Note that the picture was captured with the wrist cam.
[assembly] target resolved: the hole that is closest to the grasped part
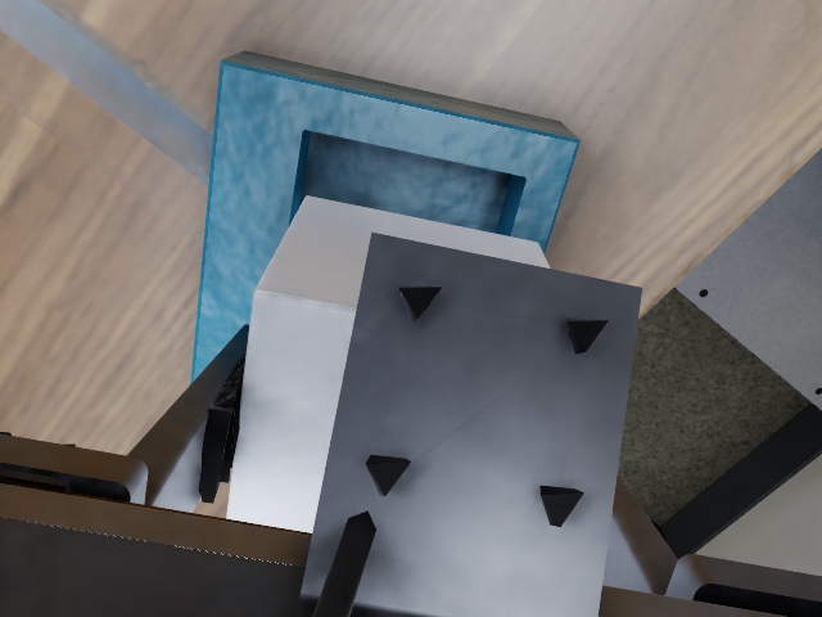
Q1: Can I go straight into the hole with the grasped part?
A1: No. Shift the grasped part 3 mm left and 8 mm towards the camera. Then guide it straight in.

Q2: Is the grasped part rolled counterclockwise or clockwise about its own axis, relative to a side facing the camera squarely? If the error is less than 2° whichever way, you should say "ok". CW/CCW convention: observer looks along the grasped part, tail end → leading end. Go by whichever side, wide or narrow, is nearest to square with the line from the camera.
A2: Clockwise

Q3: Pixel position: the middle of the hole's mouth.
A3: (393, 258)

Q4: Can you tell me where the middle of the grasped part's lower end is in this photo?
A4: (400, 323)

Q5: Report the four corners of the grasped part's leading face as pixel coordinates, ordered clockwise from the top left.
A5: (305, 194), (539, 241), (481, 433), (275, 396)

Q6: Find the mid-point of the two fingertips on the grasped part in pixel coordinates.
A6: (394, 392)

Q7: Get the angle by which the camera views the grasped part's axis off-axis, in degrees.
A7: 26.1

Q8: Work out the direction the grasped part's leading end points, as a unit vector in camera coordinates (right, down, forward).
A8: [0.01, -0.42, 0.91]

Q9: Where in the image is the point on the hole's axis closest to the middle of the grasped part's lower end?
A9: (391, 297)

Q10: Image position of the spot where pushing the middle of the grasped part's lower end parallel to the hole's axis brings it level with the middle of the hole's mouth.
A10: (401, 282)

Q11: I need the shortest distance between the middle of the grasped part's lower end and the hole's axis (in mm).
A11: 9
